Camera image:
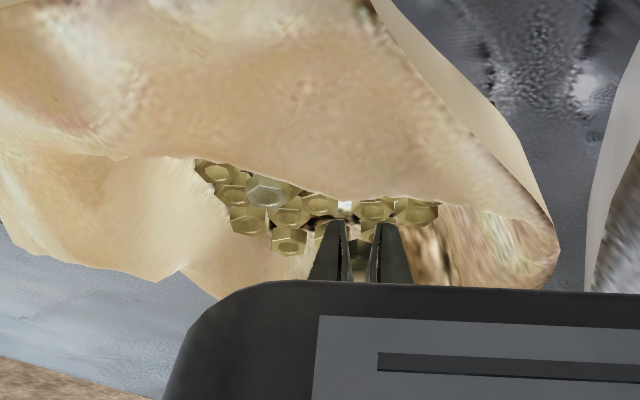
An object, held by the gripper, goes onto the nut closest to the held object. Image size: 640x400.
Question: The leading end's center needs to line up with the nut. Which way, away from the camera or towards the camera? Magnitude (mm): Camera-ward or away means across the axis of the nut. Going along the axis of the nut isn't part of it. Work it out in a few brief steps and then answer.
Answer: Leading end at [357, 249], nut at [319, 205]
Gap along the axis ≈ 8.6 mm
Pushed straight on, it lands at [358, 214]
Its miss has a component of 6.7 px away from the camera
Scale that way ≈ 2.58 px/mm
Offset = 6.7 / 2.58 = 2.6 mm
Answer: Towards, 2.6 mm
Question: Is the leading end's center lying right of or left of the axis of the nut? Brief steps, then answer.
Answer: Leading end at [357, 249], nut at [319, 205]
Gap along the axis ≈ 8.6 mm
Pushed straight on, it lands at [358, 214]
Its miss has a component of 39.4 px right
Scale that way ≈ 4.71 px/mm
Offset = 39.4 / 4.71 = 8.4 mm
Answer: Right
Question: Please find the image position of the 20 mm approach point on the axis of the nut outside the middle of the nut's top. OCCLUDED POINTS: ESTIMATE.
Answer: [314, 290]
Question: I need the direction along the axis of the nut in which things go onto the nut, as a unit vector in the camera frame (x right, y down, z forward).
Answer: [0.05, -0.83, 0.56]
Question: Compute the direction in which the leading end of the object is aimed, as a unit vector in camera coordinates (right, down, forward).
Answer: [0.05, -0.83, 0.55]
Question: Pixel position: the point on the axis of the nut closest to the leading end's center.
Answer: [317, 241]
